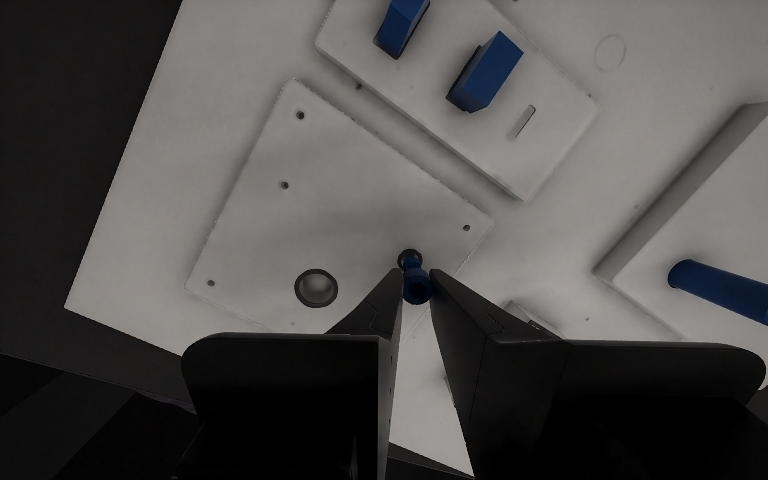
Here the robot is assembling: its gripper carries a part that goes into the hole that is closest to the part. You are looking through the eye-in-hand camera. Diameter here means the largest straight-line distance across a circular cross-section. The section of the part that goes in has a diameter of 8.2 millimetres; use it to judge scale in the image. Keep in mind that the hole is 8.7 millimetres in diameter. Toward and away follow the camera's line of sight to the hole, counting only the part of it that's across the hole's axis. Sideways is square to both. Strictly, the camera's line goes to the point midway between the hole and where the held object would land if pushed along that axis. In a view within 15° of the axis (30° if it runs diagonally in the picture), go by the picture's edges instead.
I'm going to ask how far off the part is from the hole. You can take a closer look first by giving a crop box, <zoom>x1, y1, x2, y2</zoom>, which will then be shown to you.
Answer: <zoom>360, 240, 460, 340</zoom>
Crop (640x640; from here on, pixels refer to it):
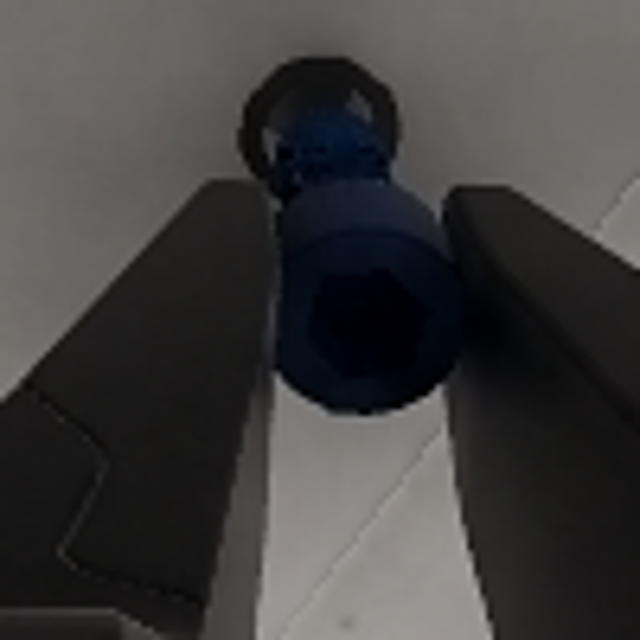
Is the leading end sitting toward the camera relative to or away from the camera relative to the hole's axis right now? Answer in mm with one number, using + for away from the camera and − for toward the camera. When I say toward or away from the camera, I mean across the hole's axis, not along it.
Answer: 0.3
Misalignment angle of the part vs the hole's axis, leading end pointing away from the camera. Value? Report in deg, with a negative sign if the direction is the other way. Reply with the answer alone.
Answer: 3.5
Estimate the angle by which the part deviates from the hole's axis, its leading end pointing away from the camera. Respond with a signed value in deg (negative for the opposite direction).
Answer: 3.5
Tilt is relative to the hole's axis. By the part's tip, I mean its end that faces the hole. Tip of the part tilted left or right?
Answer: Right
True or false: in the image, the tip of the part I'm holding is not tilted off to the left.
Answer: True
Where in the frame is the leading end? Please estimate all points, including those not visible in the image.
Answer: (327, 153)
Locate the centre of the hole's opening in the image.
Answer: (320, 133)
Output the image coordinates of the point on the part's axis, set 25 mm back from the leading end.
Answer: (359, 297)
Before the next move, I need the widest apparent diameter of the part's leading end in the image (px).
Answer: 107 px
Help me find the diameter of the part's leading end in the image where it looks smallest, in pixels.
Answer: 99 px
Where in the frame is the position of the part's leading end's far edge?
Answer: (347, 199)
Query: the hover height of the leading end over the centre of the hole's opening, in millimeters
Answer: 3.2 mm
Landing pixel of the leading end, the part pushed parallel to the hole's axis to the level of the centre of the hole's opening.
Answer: (320, 137)
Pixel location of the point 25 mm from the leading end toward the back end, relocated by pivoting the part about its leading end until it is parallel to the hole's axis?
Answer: (394, 307)
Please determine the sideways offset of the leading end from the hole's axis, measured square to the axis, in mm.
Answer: 0.4 mm
